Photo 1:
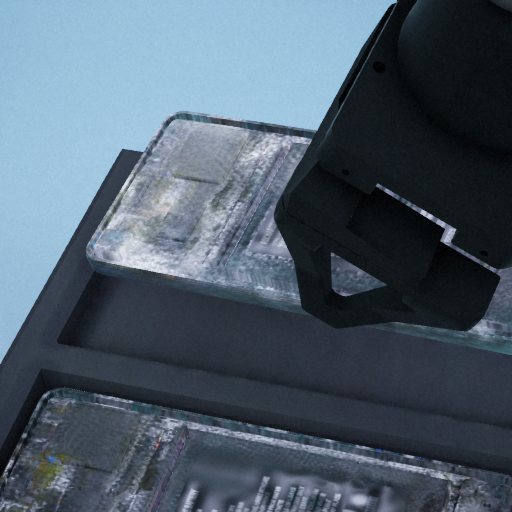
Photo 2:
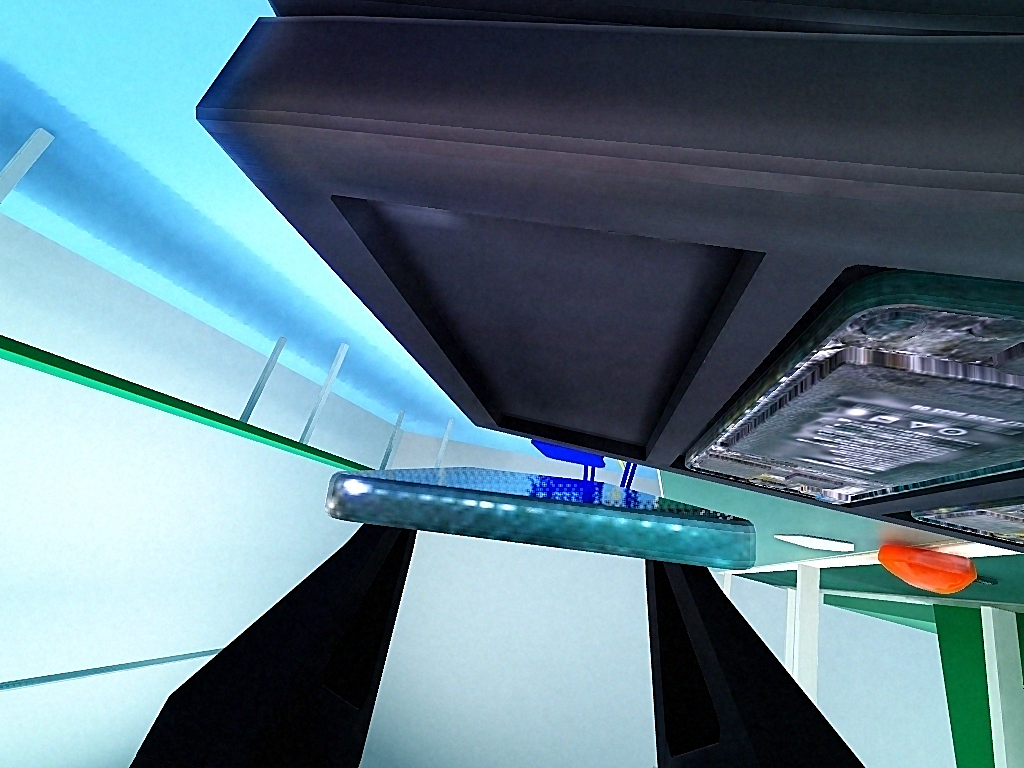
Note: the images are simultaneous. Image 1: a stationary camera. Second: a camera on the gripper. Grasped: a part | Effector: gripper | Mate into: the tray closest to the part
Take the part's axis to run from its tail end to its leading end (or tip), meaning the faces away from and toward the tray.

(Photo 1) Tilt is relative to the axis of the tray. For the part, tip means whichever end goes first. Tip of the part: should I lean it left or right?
Left.
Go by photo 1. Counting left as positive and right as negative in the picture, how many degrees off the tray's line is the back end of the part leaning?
11°
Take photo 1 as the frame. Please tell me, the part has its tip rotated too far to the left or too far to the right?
Too far to the right.
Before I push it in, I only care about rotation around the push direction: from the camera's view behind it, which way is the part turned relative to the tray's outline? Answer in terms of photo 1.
Clockwise
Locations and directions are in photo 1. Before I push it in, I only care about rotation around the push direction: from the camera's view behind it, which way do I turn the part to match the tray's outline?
Counterclockwise
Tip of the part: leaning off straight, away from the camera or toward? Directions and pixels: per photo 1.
Away
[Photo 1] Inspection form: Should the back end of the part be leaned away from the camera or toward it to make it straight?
The back end should be leaned 4° away from the camera.
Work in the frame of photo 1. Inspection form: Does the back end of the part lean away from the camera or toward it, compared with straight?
The back end leans 4° toward the camera.
